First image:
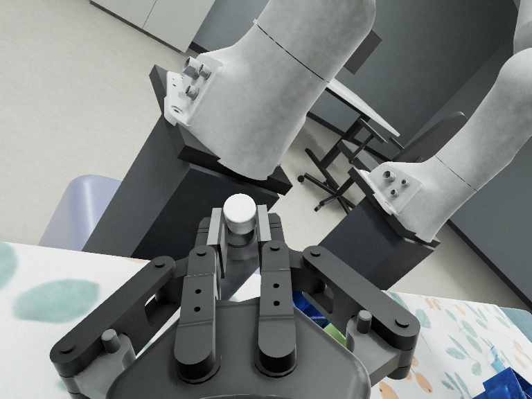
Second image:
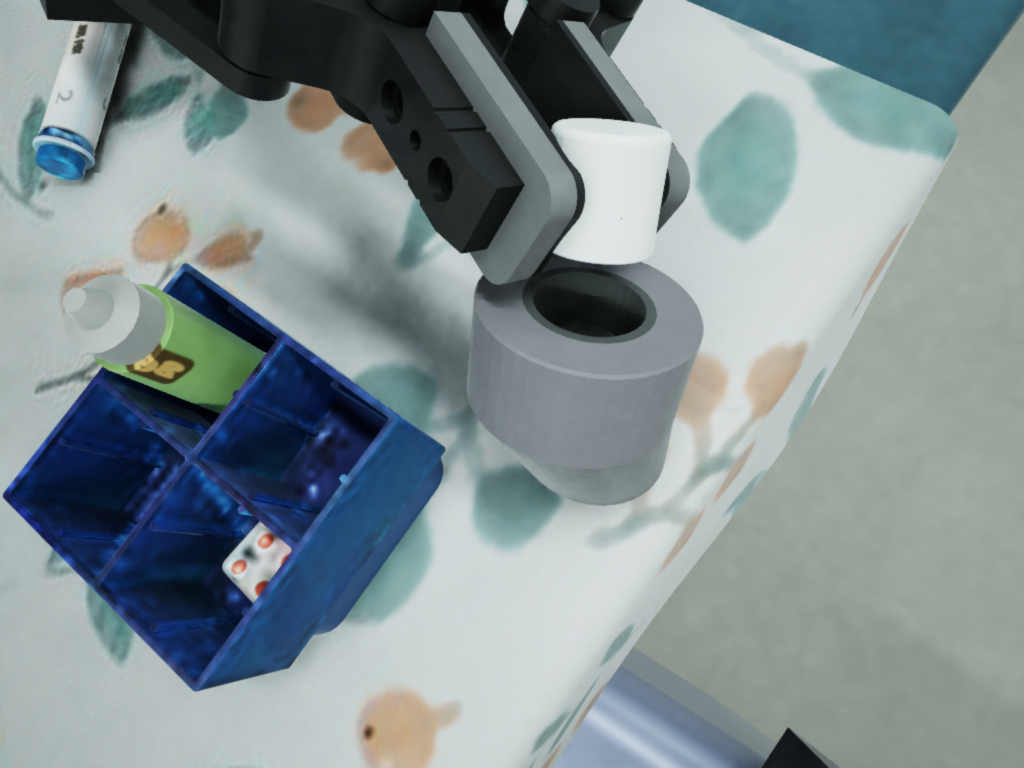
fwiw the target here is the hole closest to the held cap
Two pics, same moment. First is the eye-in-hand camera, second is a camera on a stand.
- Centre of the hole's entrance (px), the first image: (238, 231)
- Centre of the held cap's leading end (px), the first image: (241, 220)
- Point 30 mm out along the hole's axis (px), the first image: (239, 202)
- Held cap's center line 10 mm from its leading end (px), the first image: (240, 213)
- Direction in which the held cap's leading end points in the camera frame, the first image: [0.00, 0.44, 0.90]
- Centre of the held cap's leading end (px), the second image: (596, 247)
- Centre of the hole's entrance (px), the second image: (589, 302)
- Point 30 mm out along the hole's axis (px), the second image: (625, 129)
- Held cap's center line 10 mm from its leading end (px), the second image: (604, 183)
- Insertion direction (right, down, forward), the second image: [-0.10, 0.76, 0.64]
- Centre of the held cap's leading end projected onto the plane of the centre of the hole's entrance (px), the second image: (584, 306)
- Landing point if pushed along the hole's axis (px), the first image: (240, 230)
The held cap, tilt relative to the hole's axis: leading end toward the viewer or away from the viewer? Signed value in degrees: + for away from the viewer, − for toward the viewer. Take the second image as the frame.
-11
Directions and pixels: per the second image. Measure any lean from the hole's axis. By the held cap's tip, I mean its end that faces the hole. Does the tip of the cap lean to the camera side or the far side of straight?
It leans to the camera side, by 11°.
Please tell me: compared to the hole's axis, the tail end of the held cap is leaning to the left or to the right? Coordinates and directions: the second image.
Left
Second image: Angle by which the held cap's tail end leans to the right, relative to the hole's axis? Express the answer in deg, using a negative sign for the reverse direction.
-4
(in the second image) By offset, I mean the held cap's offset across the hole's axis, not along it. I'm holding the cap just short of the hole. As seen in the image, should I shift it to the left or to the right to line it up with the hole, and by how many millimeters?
To the right, 1 mm
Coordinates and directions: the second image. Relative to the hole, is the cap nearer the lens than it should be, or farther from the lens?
Nearer
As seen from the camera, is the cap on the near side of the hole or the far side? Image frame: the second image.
near
